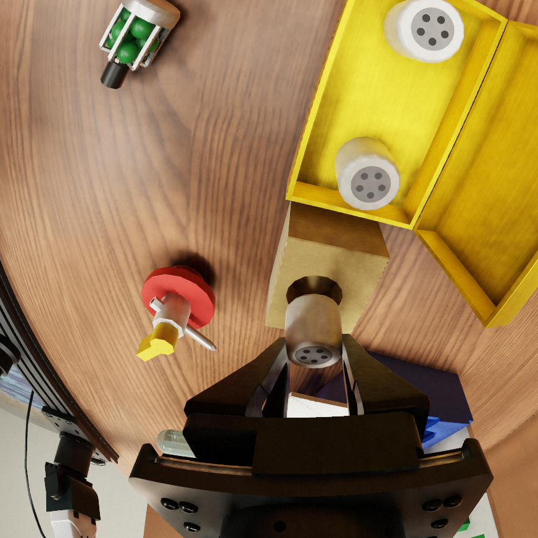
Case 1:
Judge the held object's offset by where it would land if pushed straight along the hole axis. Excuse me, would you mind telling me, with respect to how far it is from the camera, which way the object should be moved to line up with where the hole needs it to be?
Nearer the camera
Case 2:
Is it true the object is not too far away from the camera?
No
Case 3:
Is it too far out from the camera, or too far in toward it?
Too far out from the camera, 7.2 mm.
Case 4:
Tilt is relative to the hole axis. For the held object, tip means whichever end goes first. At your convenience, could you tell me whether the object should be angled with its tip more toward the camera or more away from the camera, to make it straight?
Away
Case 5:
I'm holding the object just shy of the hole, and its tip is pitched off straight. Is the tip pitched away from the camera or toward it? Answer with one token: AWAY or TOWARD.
TOWARD
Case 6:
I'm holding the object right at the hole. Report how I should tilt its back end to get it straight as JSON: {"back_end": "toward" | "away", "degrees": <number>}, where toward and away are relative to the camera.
{"back_end": "toward", "degrees": 5}
